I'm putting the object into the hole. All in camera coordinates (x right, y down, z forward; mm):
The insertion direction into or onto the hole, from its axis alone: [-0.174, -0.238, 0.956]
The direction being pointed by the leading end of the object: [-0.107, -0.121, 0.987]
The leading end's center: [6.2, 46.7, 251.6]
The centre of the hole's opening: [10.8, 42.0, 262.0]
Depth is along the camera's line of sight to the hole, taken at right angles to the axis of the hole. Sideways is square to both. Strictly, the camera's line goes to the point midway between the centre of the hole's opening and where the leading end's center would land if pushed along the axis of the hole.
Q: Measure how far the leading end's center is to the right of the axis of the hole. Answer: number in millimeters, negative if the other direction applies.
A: -6.7
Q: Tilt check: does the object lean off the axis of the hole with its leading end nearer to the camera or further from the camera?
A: Further
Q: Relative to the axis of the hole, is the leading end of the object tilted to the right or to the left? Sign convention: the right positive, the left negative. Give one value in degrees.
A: 0
